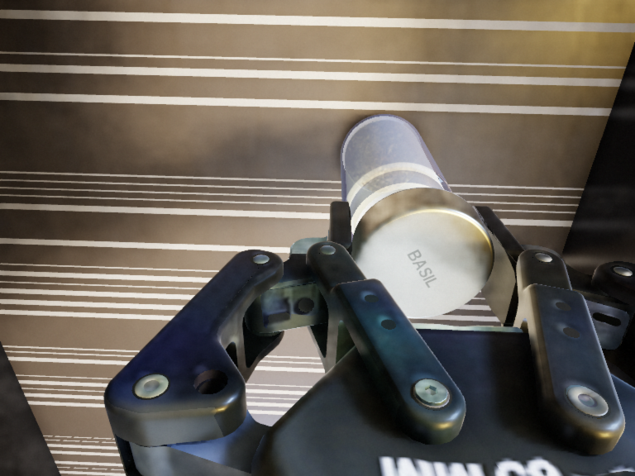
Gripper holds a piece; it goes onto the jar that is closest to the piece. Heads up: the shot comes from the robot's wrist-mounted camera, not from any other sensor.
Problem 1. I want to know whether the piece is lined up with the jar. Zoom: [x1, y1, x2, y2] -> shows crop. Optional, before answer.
[260, 90, 530, 360]
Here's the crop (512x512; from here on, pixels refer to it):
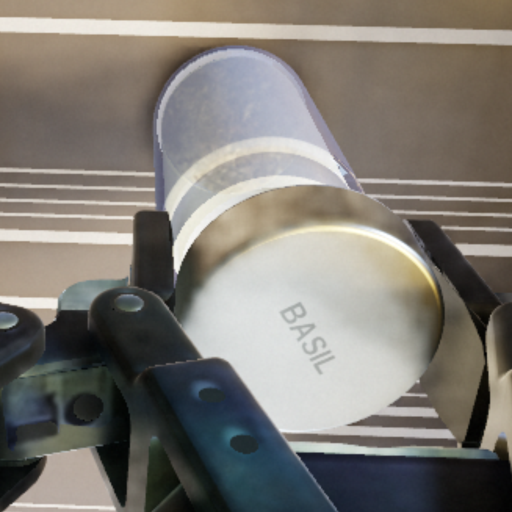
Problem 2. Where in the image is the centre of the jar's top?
[263, 242]
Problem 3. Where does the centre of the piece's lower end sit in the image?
[296, 292]
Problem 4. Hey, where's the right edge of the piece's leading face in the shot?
[421, 258]
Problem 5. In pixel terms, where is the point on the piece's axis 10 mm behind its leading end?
[306, 325]
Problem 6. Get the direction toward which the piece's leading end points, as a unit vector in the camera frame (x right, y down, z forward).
[0.02, -0.55, 0.83]
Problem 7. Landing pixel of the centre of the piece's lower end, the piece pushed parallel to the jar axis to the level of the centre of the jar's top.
[280, 239]
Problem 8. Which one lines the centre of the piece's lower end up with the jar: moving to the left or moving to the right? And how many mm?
Left, 3 mm
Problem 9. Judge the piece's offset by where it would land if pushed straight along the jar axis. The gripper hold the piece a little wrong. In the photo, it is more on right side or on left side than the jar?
Right side
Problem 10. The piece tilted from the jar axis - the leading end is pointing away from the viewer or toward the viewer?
Toward
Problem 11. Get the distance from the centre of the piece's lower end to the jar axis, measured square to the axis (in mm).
3 mm
